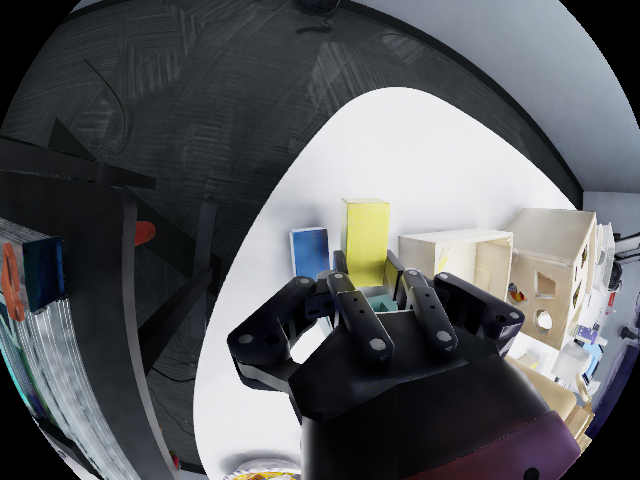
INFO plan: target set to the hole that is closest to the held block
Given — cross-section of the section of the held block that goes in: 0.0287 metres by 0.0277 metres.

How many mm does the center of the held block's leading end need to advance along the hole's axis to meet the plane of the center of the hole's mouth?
36.2 mm
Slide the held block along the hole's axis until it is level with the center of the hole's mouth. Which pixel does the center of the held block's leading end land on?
(357,315)
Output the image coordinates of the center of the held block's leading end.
(360,278)
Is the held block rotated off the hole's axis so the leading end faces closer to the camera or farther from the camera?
Closer
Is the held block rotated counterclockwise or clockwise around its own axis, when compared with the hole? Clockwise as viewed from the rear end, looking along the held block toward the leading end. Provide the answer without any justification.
Clockwise
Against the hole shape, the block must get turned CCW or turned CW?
CCW
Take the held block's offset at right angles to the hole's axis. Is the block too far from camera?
No
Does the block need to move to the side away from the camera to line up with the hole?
Yes
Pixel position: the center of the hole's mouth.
(373,314)
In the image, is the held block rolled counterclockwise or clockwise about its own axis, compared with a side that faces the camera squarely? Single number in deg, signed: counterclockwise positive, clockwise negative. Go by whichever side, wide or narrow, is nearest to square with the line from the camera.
14
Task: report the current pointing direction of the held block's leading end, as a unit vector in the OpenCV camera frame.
[0.01, 0.96, 0.30]
